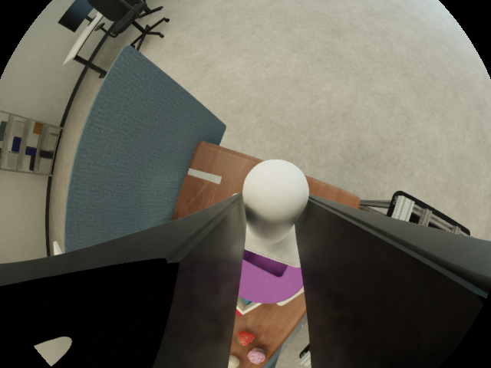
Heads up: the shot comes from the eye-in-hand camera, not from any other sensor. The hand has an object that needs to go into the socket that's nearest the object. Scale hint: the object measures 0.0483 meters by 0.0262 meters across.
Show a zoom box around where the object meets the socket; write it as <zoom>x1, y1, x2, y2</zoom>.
<zoom>160, 110, 390, 340</zoom>
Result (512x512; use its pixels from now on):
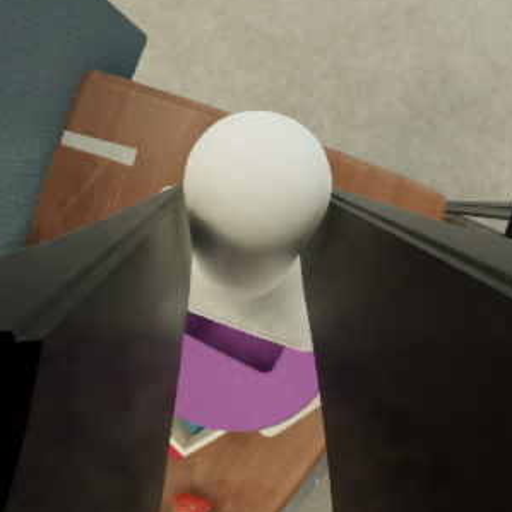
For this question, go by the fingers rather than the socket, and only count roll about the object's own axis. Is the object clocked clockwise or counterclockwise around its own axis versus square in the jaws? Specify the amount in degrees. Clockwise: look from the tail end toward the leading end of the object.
clockwise, 21°
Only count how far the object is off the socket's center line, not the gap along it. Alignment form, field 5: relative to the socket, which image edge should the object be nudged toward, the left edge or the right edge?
Left edge
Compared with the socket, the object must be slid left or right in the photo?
Left
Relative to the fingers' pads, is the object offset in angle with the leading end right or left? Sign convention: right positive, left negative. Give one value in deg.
-2
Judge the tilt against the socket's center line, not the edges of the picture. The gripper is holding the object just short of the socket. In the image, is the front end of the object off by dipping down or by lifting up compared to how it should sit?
up
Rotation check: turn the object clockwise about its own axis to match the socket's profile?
yes
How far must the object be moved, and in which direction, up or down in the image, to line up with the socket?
13.6 mm up
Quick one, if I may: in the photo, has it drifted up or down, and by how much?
Down, 13.6 mm
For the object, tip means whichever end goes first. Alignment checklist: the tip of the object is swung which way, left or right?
left
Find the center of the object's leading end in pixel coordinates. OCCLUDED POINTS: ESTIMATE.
[237, 271]
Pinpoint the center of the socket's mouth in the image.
[235, 326]
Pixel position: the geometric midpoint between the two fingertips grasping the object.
[241, 204]
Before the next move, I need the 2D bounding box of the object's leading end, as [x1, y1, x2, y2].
[120, 191, 347, 356]
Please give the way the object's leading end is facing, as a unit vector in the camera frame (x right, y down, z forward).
[0.04, 0.50, 0.87]
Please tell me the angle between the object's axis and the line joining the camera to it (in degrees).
15°
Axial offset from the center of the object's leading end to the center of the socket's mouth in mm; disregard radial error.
Unclear at this size: roughly 93 to 113 mm. A closer look would settle it.
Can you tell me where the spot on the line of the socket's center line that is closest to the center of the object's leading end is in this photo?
[183, 227]
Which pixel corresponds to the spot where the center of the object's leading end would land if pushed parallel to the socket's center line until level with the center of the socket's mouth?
[265, 351]
